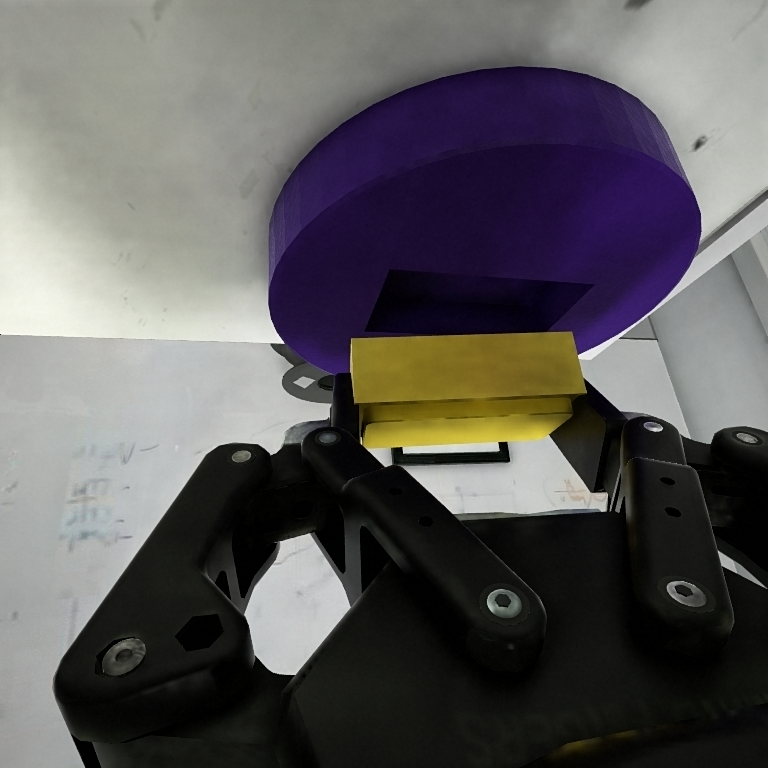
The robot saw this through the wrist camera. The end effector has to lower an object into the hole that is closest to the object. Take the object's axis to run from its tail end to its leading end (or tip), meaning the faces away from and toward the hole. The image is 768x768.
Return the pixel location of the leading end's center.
(452, 358)

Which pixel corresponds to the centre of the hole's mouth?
(475, 308)

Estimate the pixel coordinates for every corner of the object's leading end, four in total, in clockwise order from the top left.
(351, 338), (572, 331), (534, 375), (349, 382)

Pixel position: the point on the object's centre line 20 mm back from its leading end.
(461, 419)

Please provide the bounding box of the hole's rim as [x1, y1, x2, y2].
[364, 269, 595, 338]

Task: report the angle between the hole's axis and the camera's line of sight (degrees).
59.6 degrees

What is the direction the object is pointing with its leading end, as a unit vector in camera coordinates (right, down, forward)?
[-0.07, -0.92, 0.38]

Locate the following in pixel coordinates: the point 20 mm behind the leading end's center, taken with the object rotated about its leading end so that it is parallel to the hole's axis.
(462, 419)

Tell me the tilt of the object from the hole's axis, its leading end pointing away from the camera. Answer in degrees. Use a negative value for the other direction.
-1.3

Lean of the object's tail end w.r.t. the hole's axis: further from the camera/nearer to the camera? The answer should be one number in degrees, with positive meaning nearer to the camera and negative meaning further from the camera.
-1.3

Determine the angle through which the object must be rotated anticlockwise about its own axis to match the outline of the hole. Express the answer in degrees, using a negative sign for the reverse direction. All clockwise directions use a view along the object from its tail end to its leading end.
-9.6

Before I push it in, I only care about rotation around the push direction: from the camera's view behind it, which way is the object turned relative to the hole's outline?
Counterclockwise

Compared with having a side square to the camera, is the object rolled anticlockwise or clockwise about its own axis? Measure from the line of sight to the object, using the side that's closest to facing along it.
clockwise

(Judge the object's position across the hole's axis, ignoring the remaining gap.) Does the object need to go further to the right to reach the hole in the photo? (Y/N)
Y

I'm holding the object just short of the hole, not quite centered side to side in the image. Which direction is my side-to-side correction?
Rightward.

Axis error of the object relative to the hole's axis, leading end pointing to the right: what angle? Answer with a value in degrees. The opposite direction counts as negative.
1.4

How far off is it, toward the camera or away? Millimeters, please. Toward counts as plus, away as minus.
+2.9 mm

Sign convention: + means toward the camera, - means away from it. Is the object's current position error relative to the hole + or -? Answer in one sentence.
The error is +.

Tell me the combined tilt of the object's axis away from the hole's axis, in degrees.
1.8 degrees
